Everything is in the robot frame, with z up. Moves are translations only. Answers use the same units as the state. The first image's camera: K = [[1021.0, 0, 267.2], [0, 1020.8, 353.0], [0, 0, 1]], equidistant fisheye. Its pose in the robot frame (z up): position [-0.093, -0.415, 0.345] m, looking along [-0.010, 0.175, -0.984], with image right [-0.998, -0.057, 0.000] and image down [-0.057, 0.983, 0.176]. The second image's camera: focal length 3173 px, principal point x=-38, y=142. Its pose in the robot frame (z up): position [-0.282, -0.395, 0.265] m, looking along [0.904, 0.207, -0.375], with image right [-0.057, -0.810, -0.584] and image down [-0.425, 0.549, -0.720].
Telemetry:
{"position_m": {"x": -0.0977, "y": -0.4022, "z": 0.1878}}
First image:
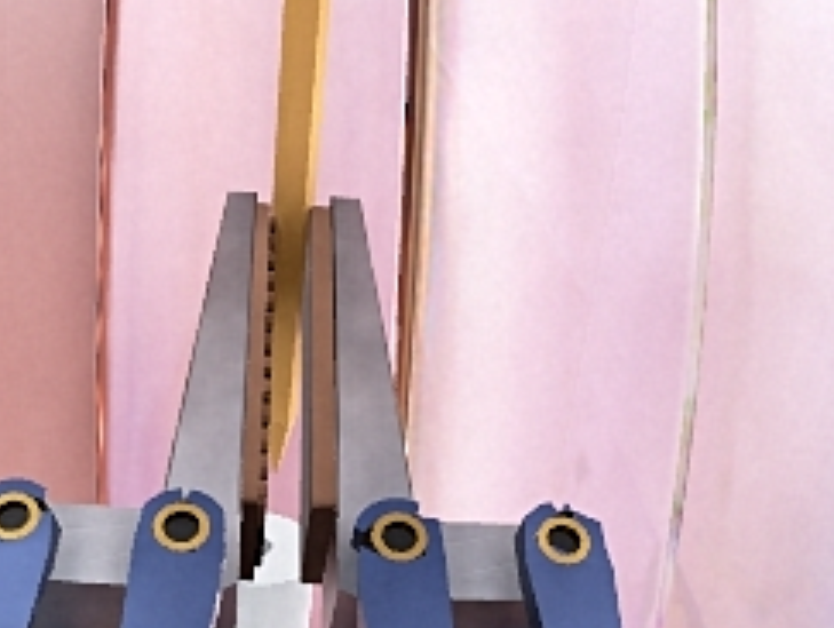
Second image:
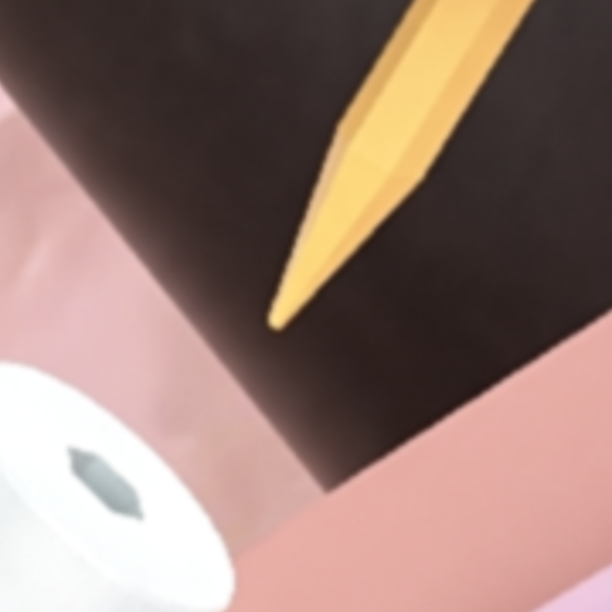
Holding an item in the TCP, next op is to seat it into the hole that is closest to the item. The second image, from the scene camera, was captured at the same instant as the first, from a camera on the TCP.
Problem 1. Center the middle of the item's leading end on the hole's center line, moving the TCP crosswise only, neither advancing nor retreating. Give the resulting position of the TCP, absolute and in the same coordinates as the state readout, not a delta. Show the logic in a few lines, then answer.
Now at {"x": -0.0977, "y": -0.4022, "z": 0.1878}
Move by {"x": 0.0028, "y": 0.0000, "z": -0.0002}
x: -0.0977 + 0.0028 = -0.0949
y: -0.4022 + 0.0000 = -0.4022
z: 0.1878 - 0.0002 = 0.1876
=> {"x": -0.0949, "y": -0.4022, "z": 0.1876}

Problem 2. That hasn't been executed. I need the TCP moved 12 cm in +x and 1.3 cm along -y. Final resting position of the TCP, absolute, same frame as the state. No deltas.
{"x": 0.0223, "y": -0.4152, "z": 0.1878}
